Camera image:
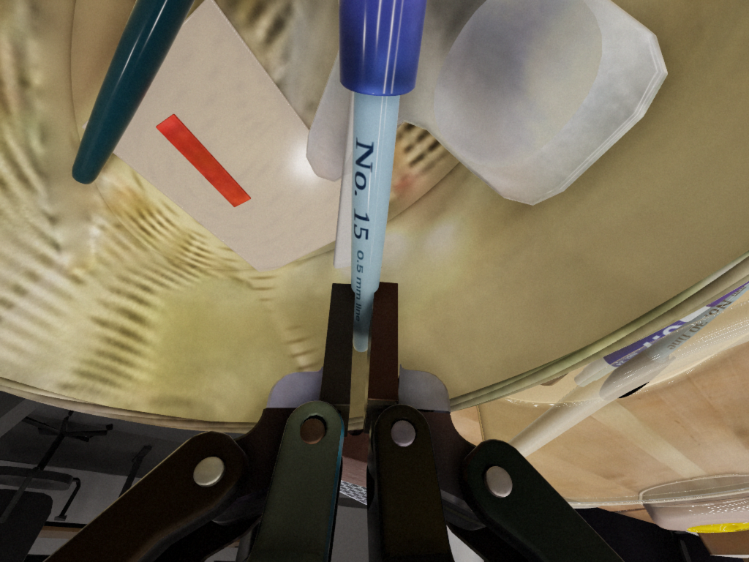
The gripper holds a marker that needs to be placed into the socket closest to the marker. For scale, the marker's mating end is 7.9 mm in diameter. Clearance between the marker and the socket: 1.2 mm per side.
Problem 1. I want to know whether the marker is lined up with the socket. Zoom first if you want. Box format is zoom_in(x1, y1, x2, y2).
zoom_in(270, 290, 450, 470)
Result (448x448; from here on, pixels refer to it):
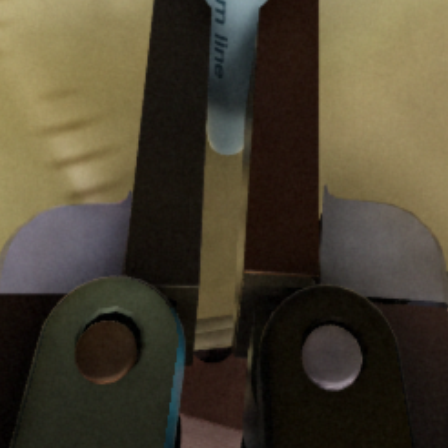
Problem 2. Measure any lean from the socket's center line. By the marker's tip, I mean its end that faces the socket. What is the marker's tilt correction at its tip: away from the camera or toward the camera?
The tip needs 2° away from the camera.
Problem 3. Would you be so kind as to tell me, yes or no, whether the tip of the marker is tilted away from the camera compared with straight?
No
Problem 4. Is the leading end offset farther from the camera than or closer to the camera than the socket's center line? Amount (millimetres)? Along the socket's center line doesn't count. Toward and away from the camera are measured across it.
2.3 mm farther
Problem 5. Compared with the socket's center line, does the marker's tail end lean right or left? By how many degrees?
1 degree left
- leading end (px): [227, 141]
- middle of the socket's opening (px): [212, 337]
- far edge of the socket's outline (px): [214, 312]
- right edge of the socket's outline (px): [237, 339]
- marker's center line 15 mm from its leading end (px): [231, 78]
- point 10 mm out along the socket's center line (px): [214, 319]
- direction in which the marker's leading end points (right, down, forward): [-0.07, 0.70, 0.71]
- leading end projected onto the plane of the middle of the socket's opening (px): [210, 325]
